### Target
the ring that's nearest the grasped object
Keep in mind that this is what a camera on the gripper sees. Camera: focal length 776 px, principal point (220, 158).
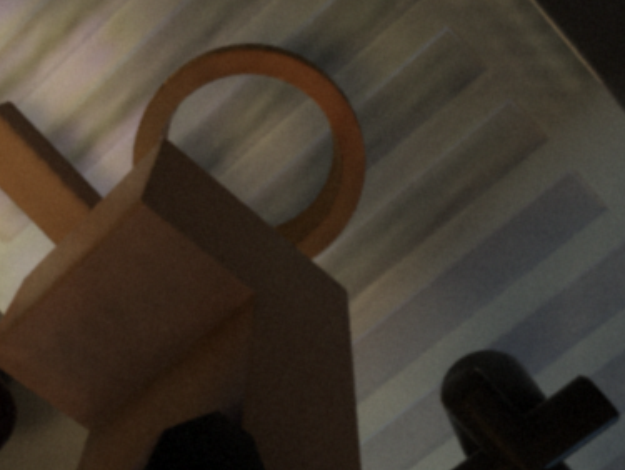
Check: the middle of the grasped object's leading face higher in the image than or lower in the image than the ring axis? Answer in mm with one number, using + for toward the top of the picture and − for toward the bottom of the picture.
-6.5

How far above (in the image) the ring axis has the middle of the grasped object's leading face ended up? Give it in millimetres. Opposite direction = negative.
-6.5

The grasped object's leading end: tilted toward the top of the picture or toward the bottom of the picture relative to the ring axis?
Up

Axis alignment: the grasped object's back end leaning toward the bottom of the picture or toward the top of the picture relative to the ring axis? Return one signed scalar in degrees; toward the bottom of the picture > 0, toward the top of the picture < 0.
15

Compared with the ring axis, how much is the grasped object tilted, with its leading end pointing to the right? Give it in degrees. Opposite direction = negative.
3

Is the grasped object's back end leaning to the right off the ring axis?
No

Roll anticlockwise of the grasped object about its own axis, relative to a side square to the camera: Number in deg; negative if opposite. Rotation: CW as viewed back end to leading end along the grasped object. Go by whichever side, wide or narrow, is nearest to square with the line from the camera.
-30

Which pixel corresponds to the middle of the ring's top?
(248, 166)

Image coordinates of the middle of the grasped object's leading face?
(183, 283)

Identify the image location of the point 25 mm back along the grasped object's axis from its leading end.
(146, 438)

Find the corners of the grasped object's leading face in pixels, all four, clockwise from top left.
(164, 134), (349, 289), (198, 407), (23, 277)

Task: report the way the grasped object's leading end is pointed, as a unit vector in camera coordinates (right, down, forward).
[0.10, -0.45, 0.89]

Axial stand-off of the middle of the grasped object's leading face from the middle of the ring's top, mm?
Unclear when looking along the axis: probably 35 to 49 mm. A look from the side would settle it.

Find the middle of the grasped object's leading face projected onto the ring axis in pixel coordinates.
(243, 233)

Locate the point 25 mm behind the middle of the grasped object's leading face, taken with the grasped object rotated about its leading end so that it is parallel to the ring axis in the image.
(156, 380)

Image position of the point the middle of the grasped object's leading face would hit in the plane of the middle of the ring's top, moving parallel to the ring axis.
(204, 203)
